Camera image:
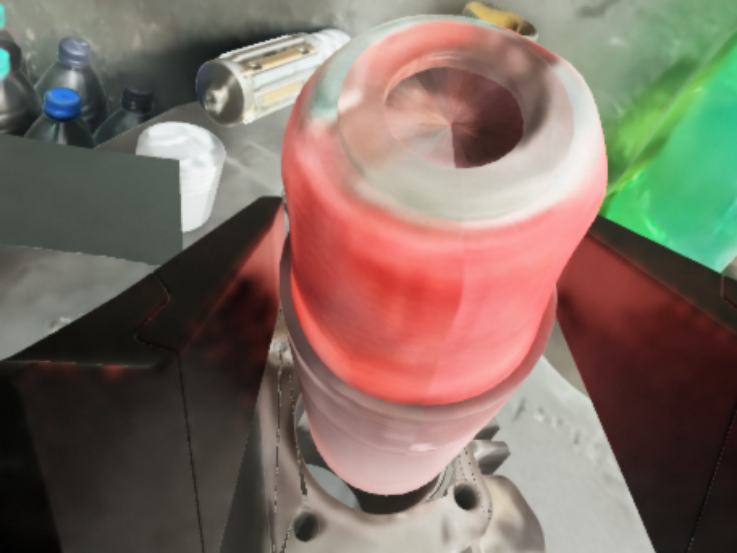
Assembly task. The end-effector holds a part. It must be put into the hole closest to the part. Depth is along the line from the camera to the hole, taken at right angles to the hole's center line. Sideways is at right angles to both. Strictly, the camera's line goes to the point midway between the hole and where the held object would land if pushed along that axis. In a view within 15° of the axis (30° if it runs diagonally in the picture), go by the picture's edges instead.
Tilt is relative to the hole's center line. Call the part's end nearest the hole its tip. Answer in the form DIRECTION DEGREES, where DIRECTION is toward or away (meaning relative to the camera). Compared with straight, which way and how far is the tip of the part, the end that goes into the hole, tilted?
away 25
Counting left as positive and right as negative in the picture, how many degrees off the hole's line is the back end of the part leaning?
4°
